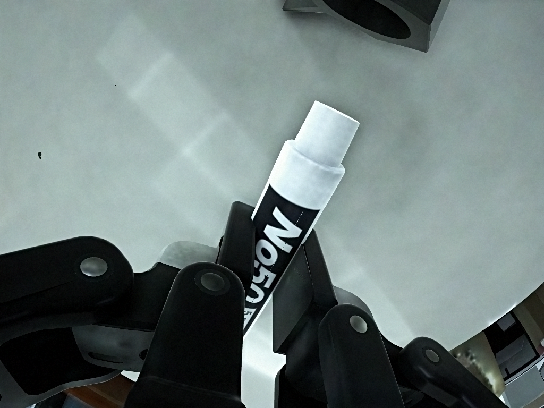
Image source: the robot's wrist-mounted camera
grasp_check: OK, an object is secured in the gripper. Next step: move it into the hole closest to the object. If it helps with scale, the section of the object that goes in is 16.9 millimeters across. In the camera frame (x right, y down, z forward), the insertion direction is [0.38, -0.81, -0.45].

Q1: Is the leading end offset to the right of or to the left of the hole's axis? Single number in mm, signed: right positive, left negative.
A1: 4

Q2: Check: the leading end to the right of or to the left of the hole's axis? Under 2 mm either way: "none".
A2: Right

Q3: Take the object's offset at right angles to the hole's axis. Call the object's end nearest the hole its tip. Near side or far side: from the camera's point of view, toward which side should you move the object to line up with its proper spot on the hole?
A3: Near side
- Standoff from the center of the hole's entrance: 24 mm

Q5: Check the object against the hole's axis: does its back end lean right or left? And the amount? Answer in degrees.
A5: 0 deg
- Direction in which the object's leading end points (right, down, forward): [0.39, -0.81, -0.45]
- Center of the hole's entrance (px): [365, 14]
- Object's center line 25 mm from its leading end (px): [294, 196]
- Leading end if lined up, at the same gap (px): [322, 104]
